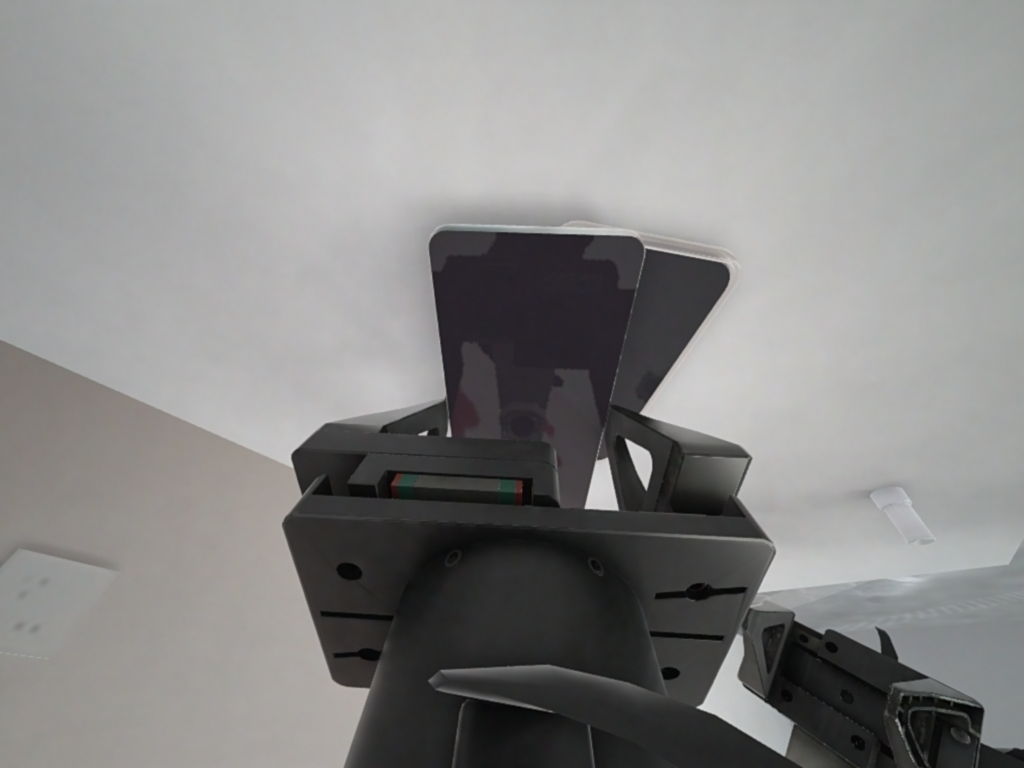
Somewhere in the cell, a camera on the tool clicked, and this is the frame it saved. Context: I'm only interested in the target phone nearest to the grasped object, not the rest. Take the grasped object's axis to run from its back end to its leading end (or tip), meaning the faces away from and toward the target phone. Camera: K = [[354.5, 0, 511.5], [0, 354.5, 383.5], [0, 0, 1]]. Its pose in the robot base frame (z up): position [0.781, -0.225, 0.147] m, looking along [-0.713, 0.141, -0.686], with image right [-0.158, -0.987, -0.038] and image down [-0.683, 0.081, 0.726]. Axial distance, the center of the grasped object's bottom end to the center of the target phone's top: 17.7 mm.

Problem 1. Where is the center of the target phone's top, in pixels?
(591, 382)

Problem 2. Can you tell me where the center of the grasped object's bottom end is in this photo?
(526, 406)

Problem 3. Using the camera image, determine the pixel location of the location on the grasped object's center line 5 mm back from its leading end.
(526, 413)

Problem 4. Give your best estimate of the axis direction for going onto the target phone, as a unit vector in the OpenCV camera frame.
[0.04, -0.73, 0.69]

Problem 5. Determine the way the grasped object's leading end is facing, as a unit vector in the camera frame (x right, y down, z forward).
[0.05, -0.60, 0.80]

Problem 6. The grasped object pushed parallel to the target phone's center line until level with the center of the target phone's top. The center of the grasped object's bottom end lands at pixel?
(527, 380)

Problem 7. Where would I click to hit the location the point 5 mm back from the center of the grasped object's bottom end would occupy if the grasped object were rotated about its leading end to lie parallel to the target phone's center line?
(526, 414)

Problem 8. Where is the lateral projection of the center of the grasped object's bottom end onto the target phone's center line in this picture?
(595, 408)

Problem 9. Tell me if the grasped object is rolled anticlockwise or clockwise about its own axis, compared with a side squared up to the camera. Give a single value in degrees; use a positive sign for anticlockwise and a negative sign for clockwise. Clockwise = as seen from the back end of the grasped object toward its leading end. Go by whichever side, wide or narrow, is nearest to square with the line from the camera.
-1

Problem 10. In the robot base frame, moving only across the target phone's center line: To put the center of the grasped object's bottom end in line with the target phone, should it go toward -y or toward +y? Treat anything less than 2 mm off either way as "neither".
-y

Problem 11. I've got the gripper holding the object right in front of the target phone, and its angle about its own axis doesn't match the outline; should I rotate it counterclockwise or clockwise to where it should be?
Rotate it 9° clockwise.

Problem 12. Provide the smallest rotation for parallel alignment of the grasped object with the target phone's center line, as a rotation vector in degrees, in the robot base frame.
[-1, -10, 0]

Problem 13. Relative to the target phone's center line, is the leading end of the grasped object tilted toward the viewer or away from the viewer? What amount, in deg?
10 degrees away

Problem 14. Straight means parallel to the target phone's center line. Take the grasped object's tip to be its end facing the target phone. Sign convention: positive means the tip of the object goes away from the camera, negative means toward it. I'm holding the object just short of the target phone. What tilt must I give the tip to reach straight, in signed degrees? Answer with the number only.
-10

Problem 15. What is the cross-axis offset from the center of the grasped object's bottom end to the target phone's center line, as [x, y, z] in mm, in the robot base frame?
[-5.1, -33.1, 0.0]
